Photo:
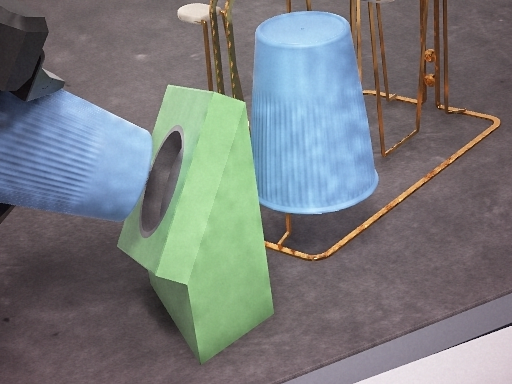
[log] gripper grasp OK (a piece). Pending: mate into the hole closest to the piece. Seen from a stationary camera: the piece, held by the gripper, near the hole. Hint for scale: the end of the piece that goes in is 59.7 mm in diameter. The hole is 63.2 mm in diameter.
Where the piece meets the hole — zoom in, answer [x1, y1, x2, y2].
[0, 0, 310, 310]
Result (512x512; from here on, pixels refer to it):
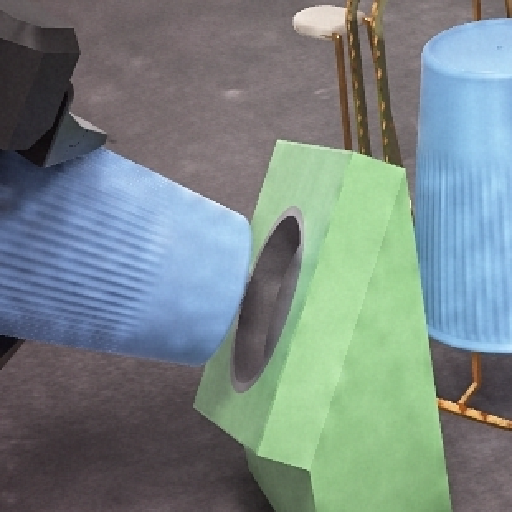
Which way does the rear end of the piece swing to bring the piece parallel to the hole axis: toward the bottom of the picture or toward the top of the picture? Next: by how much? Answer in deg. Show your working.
Leading end at (220, 291)
50 mm back along its center line: (90, 250)
If it were straight, that would be at (88, 251)
The difference has a component of 1.3 px toward the top of the picture
At about 2.84 px/mm, that's 1.3 / 2.84 = 0.5 mm
Its rear end leans asin(0.5 / 50) = 1° that way, so its leading end points toward the bottom of the picture
Answer: 1° down
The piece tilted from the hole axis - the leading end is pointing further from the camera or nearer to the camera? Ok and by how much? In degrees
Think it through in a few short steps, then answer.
If it were straight, the piece would be seen about 77° from end-on
It's seen about 73° from end-on
Its rear end leans 77 - 73 = 4° nearer to the camera, so its leading end points further from the camera
Answer: 4° further
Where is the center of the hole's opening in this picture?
(266, 299)
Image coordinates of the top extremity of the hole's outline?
(291, 215)
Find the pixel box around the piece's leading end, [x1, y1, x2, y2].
[188, 216, 254, 367]
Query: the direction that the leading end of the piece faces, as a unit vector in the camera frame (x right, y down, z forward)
[0.88, 0.29, 0.38]
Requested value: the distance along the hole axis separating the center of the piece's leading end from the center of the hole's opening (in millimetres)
15.3
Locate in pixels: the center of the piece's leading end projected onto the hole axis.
(226, 287)
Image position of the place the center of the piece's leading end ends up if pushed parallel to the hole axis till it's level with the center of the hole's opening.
(260, 303)
